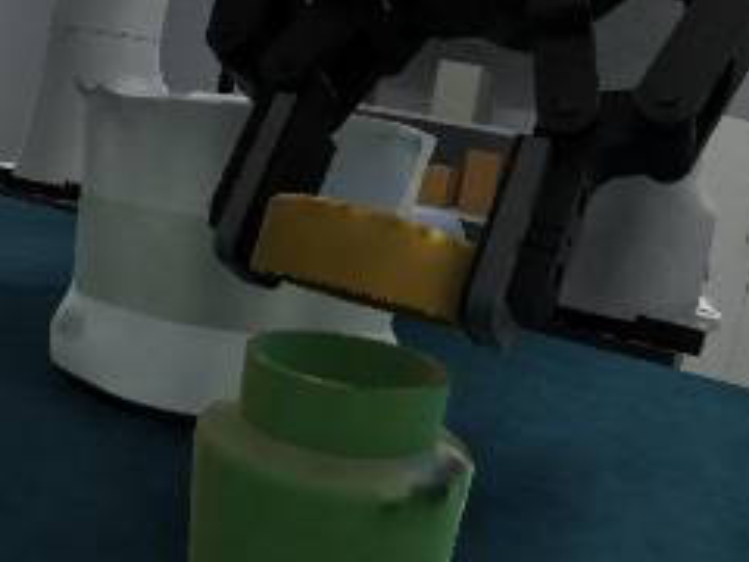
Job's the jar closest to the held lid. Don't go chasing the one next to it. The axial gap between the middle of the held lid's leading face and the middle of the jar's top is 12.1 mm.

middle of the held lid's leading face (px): (362, 300)
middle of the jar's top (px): (349, 358)
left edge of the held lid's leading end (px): (249, 269)
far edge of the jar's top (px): (353, 334)
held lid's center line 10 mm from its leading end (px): (376, 252)
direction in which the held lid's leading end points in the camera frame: [-0.26, 0.96, -0.05]
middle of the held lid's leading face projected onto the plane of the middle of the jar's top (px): (353, 358)
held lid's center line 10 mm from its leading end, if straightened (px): (371, 251)
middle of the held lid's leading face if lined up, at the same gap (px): (358, 300)
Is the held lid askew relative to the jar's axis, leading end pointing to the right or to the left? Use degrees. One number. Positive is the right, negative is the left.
-6
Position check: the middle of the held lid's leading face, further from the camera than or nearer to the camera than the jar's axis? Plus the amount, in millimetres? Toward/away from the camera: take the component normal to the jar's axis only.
Hard to tell from this view: probably between 2 mm nearer and 9 mm further. I'd look again from closer, or from another side.
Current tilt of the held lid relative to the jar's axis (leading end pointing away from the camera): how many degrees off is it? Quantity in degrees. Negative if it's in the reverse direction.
-14
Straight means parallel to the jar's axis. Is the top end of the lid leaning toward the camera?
No
